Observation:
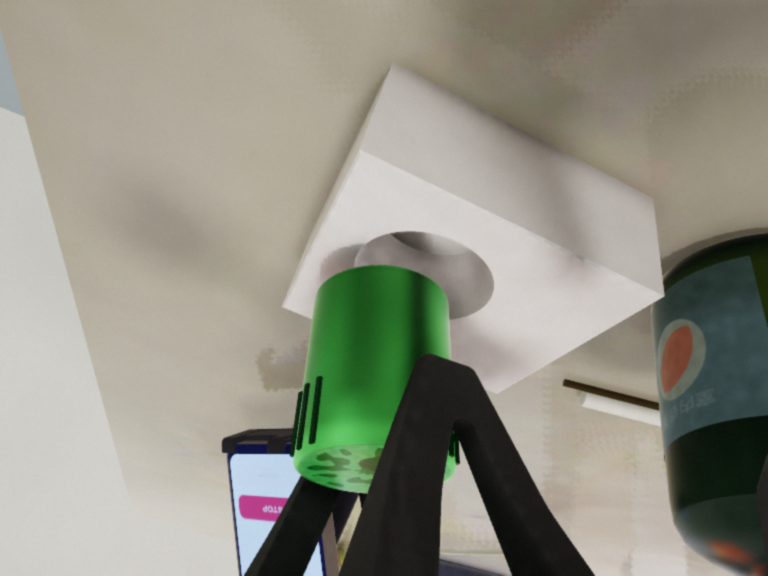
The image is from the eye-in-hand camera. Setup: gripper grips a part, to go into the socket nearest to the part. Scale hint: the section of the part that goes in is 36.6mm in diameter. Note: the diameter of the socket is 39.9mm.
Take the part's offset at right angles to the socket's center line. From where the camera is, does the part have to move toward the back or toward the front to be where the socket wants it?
front
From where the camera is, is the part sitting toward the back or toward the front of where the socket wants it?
back
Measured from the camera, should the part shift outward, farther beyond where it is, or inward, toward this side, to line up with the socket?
Inward
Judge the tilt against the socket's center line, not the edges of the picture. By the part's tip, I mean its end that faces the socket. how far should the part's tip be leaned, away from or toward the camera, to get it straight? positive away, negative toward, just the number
-2°
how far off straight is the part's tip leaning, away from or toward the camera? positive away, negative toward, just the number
+2°
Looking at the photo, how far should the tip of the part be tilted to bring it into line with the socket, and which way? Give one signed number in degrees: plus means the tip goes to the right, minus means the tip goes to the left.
10°
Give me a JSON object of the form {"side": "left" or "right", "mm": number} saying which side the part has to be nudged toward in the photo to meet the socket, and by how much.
{"side": "right", "mm": 9.4}
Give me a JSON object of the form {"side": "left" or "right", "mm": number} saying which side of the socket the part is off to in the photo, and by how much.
{"side": "left", "mm": 9.4}
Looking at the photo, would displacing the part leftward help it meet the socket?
No
